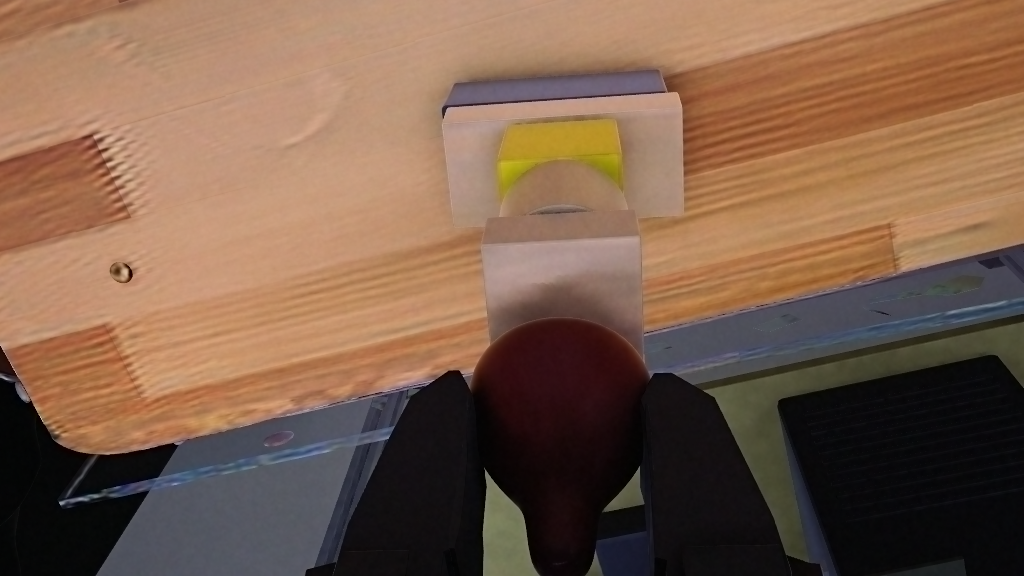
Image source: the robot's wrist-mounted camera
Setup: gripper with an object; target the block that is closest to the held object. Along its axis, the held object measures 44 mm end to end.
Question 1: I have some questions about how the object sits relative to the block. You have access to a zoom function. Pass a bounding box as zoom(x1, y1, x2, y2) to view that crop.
zoom(320, 116, 780, 576)
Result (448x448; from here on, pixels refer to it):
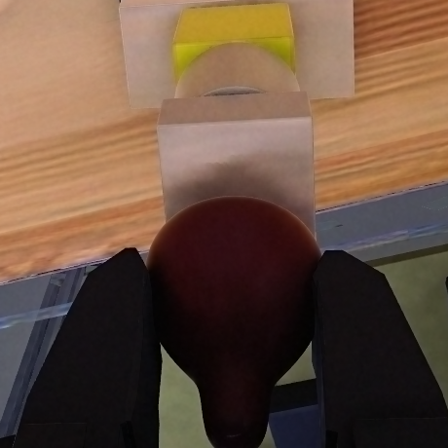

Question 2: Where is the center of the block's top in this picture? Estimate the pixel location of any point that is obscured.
[238, 193]

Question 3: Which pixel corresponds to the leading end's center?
[233, 232]

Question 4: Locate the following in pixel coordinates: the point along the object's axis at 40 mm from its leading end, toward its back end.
[235, 431]

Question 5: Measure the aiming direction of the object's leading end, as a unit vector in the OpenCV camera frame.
[0.03, -0.74, 0.67]

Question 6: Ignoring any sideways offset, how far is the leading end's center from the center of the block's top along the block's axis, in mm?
10 mm

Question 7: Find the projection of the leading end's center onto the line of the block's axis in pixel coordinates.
[237, 216]

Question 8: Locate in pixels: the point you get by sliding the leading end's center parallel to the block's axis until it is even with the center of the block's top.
[234, 208]

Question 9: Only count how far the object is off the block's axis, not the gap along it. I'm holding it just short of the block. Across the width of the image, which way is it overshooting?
To the left.

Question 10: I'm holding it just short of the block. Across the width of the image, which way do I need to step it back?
To the right.

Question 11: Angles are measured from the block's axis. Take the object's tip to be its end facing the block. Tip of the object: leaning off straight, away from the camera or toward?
Toward

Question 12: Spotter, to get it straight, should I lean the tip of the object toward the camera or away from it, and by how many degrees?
Away from the camera, 22.9°

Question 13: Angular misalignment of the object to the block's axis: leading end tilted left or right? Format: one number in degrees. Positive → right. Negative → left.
-1.3

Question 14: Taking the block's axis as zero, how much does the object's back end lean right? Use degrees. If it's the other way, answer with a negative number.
+1.3
